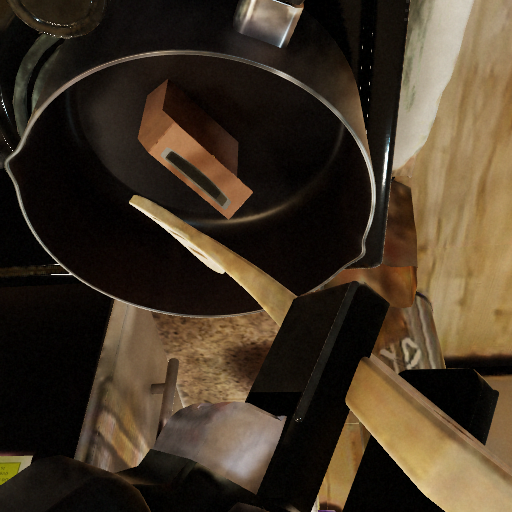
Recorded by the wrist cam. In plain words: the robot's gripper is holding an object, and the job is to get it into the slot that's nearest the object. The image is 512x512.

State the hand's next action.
Swing the object's tail end 2.9 deg to the right and 15.2 deg toward the bottom of the picture, pivoting on its leading end. Move the object 2.2 cm to the right and 2.5 cm toward the top of the picture. Then guide it straight in.
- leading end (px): (165, 224)
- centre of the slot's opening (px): (198, 178)
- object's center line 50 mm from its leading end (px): (180, 235)
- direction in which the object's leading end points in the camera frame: [-0.29, -0.16, 0.94]
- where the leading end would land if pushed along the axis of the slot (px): (165, 223)
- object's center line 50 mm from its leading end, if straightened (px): (187, 259)
